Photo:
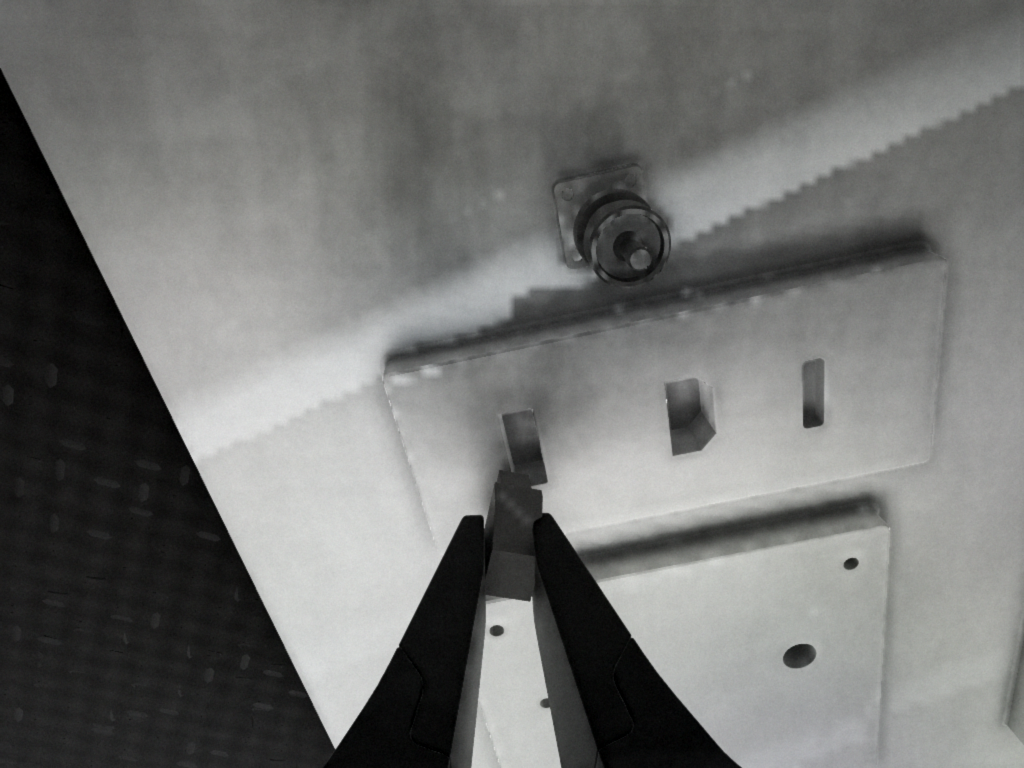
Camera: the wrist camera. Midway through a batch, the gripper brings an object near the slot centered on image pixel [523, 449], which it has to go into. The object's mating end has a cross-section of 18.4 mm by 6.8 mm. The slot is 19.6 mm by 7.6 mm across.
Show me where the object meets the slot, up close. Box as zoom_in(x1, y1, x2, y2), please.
zoom_in(280, 350, 620, 690)
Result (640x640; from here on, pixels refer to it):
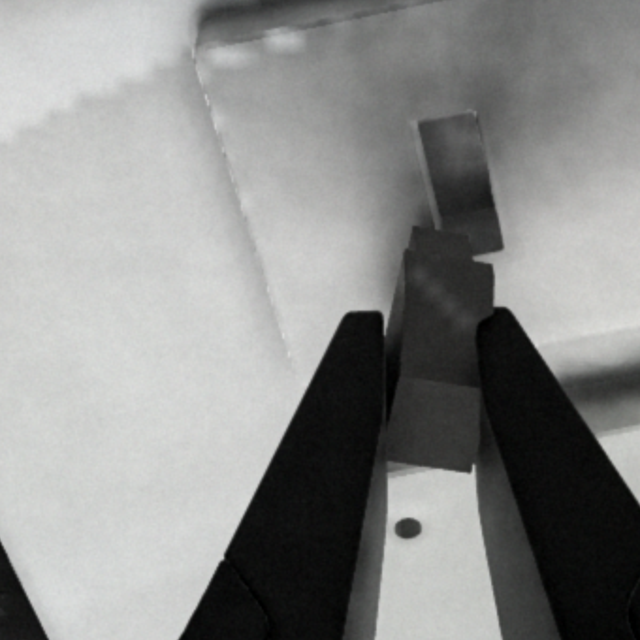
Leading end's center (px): (425,300)
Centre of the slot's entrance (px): (458,188)
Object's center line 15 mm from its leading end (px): (430,367)
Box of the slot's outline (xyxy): [409, 109, 505, 262]
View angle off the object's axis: 28 degrees
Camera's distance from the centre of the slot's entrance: 14.3 cm
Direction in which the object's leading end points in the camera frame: [-0.05, -0.30, 0.95]
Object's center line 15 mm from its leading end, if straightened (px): (430,383)
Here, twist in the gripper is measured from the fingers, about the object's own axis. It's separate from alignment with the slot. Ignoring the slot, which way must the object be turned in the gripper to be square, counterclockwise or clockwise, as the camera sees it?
It must be turned counterclockwise in the gripper.
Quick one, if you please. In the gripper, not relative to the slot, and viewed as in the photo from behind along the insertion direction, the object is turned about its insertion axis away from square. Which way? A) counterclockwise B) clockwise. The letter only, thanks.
B
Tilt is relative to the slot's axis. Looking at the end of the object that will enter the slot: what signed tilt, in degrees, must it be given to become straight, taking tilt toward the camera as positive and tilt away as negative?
8°
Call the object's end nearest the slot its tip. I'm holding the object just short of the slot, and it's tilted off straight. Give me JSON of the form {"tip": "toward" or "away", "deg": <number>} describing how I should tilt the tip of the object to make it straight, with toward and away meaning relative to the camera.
{"tip": "toward", "deg": 8}
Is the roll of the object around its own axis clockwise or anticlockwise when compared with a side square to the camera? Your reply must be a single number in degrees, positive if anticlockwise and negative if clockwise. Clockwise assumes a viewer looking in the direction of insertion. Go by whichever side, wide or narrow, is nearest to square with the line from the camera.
-16
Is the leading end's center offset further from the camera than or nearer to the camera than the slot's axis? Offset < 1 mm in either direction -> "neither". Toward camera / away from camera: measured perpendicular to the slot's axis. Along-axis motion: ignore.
Further
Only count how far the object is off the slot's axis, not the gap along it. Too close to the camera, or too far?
Too far.
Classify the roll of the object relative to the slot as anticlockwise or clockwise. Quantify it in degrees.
Clockwise, 24 degrees
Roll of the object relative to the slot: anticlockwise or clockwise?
Clockwise
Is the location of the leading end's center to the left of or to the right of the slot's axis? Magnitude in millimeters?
Left, 5.1 mm
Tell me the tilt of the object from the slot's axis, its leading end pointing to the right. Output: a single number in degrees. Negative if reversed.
-1
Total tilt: 8 degrees
